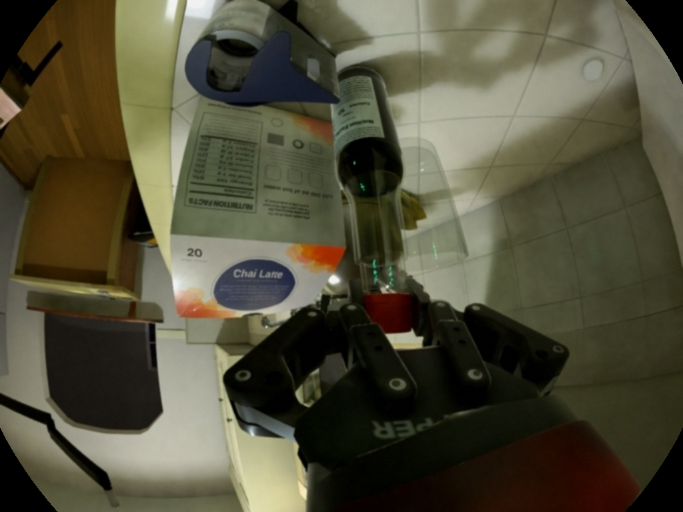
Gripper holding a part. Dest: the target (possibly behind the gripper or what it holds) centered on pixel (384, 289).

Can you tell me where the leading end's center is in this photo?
[385, 295]

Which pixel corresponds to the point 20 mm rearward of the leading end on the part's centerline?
[385, 328]

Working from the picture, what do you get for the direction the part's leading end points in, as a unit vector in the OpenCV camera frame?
[0.00, -0.97, 0.23]

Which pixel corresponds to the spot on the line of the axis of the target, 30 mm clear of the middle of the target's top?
[389, 342]

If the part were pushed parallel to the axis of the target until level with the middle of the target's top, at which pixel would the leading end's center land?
[384, 291]

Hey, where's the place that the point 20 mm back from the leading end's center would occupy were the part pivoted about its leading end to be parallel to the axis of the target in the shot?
[387, 328]

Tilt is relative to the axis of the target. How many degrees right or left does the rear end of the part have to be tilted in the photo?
4° right.

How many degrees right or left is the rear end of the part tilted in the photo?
4° left.

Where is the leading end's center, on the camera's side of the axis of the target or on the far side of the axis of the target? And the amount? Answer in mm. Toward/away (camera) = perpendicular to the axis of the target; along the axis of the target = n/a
Unclear from this view: somewhere between 6.0 mm to the camera's side and 17.0 mm to the far side. I'd look again from closer, or from another side.
